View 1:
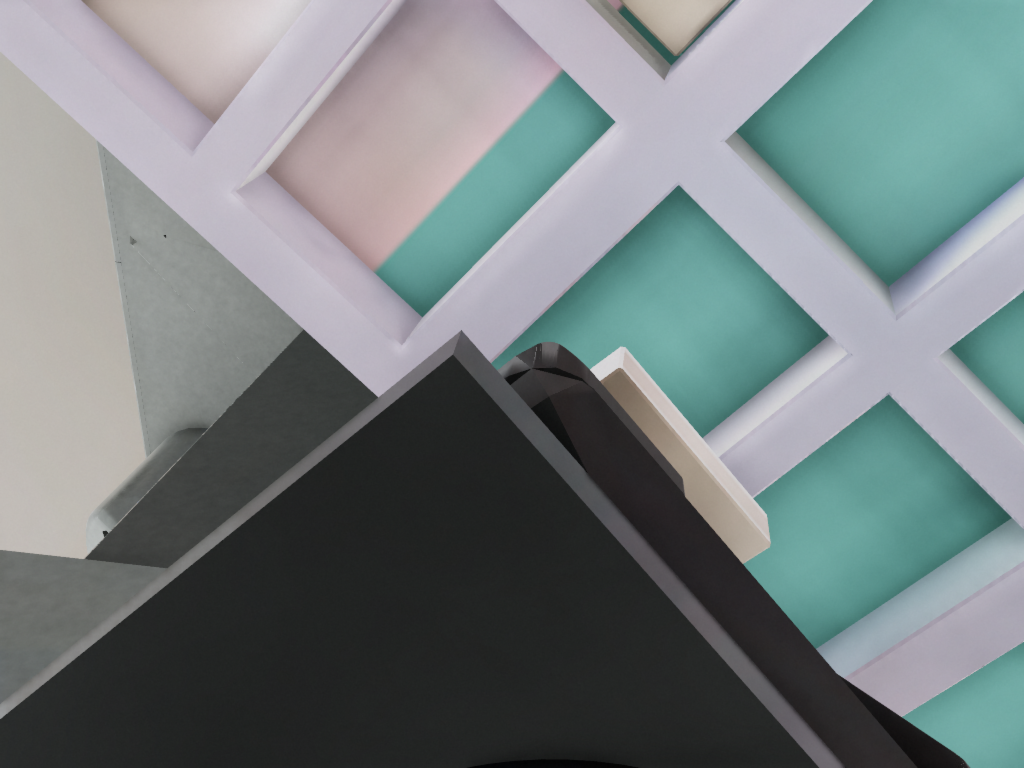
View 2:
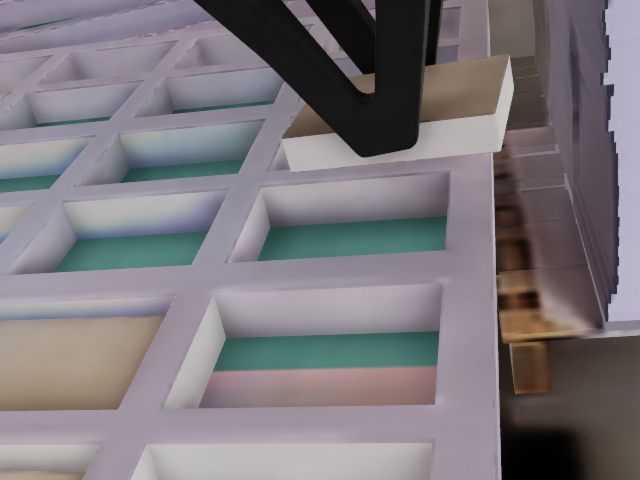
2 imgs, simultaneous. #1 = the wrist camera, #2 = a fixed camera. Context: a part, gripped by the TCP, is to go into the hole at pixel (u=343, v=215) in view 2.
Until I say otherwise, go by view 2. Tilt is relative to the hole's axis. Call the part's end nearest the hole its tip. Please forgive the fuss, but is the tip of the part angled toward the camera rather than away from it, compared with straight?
Yes
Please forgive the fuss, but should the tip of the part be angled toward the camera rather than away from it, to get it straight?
No
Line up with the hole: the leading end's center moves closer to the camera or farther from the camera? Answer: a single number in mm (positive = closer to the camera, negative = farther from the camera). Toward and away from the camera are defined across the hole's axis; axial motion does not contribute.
1
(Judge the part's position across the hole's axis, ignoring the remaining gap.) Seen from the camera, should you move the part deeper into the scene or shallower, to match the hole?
Shallower
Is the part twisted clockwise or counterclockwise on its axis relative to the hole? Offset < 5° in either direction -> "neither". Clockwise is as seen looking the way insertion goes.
clockwise
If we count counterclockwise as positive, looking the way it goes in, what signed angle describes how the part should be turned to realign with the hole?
6°
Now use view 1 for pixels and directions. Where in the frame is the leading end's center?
(570, 518)
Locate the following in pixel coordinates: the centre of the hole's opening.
(643, 376)
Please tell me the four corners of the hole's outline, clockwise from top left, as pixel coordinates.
(454, 396), (678, 183), (850, 354), (613, 542)
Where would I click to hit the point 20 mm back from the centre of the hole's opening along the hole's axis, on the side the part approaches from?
(631, 427)
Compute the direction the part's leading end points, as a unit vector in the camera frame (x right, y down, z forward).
[0.13, -0.37, 0.92]
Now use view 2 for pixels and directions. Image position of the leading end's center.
(405, 130)
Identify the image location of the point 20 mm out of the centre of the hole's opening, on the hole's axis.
(331, 149)
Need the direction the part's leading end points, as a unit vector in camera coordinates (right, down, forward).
[0.24, 0.84, 0.48]
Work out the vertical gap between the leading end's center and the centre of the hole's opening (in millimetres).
21 mm
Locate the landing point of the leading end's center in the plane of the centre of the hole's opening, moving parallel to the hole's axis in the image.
(414, 201)
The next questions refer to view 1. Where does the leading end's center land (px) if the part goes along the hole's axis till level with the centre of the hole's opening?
(588, 458)
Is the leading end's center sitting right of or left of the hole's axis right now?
left
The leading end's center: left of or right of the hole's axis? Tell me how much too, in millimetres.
left, 6 mm
